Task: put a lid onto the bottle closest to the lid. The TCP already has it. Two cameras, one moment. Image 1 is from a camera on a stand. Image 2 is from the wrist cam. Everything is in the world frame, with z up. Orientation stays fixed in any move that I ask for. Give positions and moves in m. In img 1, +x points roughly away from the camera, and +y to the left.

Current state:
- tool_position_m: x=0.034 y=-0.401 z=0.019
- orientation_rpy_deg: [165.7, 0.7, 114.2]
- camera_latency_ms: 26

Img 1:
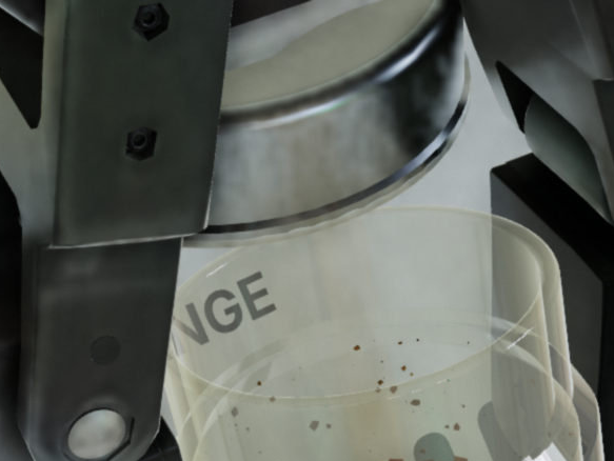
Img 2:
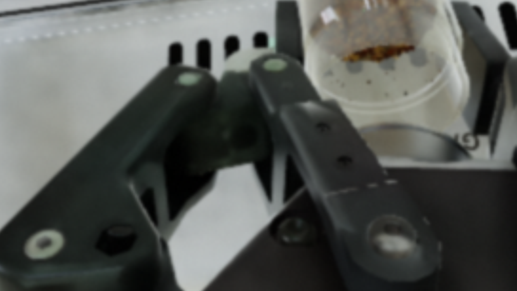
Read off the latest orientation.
[165.7, 0.7, 114.2]

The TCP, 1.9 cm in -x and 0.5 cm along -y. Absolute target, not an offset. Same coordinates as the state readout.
x=0.015 y=-0.406 z=0.019

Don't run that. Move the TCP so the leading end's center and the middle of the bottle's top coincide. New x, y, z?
x=0.016 y=-0.410 z=0.005
